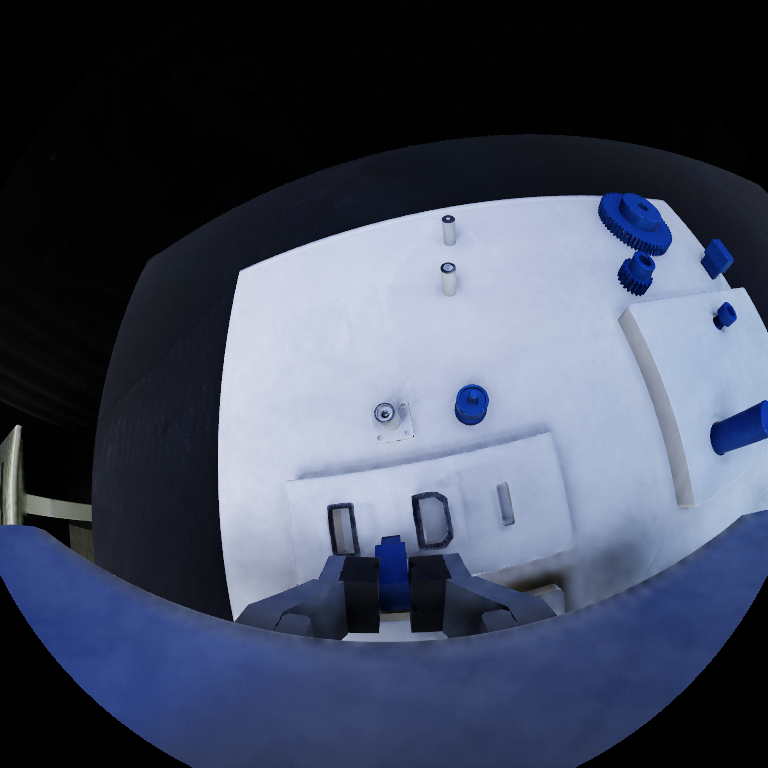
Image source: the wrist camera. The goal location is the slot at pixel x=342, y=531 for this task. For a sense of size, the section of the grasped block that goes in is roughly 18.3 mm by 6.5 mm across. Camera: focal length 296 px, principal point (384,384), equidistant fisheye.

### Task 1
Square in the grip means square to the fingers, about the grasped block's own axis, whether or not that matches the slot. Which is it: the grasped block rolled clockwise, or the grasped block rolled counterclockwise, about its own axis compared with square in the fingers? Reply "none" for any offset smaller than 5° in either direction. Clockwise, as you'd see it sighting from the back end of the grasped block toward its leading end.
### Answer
counterclockwise

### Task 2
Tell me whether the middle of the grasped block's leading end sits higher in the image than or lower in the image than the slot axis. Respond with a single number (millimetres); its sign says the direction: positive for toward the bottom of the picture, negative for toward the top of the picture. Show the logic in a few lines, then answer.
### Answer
Leading end at (394,558), slot at (342,531)
Gap along the axis ≈ 10.8 mm
Pushed straight in, it lands at (399,552)
Its miss has a component of 18.7 px toward the bottom of the picture
Scale that way ≈ 2.37 px/mm
Offset = 18.7 / 2.37 = 7.9 mm
So: +7.9

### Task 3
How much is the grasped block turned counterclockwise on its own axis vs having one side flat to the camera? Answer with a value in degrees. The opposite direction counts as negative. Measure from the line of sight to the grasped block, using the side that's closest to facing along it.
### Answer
+7

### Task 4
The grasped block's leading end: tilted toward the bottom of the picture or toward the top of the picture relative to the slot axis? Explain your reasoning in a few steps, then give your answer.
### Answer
Leading end at (394,558)
20 mm back along its center line: (394,585)
If it were straight, that would be at (381,571)
The difference has a component of 14.6 px toward the bottom of the picture
At about 3.06 px/mm, that's 14.6 / 3.06 = 4.8 mm
Its back end leans asin(4.8 / 20) = 14° that way, so its leading end points toward the top of the picture
So: up

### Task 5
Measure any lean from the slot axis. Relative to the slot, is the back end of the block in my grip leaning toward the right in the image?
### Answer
Yes

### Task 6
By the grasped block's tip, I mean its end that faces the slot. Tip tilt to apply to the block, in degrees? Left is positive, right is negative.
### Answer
-11°
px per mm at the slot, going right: 2.3
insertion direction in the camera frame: [0.22, 0.36, 0.91]
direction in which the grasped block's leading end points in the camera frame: [0.03, 0.14, 0.99]
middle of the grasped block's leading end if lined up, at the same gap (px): (332,534)
